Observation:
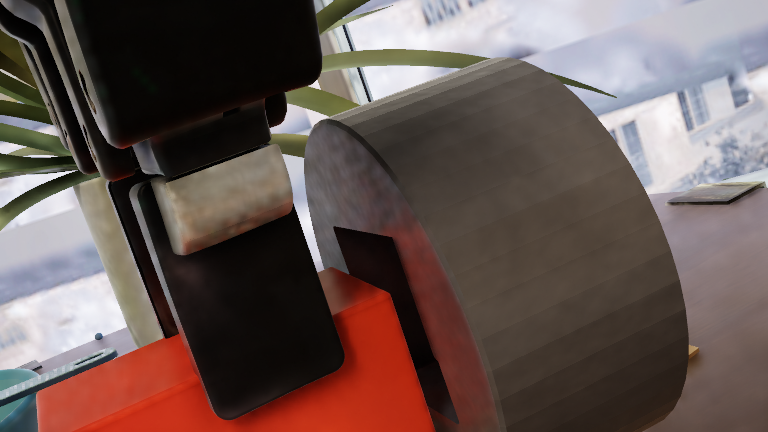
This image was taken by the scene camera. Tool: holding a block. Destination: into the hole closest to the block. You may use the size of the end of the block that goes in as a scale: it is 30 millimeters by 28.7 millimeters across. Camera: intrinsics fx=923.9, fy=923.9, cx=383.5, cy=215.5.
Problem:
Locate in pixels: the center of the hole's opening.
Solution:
(391, 317)
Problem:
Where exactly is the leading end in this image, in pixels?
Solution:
(384, 350)
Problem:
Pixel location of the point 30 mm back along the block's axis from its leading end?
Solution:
(227, 422)
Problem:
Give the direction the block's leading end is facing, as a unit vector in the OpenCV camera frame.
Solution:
[0.88, -0.36, 0.31]
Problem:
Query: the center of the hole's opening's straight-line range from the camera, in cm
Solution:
16.6 cm
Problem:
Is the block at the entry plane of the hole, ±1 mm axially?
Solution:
no
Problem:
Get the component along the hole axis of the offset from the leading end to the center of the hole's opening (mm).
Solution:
3 mm
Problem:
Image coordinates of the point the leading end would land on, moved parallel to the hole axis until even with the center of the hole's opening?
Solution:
(400, 343)
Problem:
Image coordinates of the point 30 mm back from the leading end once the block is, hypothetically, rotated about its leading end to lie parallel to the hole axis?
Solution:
(227, 422)
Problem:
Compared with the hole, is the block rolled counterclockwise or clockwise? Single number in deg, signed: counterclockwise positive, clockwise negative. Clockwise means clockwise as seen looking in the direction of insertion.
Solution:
-3
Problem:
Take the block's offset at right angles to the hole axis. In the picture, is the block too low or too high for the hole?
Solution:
It's too low in the picture.
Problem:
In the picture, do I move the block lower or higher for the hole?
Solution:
Move it higher in the picture.
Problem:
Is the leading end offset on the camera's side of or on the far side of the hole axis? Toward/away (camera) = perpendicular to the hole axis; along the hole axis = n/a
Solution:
far side
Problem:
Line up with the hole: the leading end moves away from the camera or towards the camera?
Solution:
towards
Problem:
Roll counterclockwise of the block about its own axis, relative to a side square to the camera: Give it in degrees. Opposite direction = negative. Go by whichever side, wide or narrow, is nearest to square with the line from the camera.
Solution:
-21
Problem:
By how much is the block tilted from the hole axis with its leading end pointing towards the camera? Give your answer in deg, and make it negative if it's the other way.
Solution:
-1
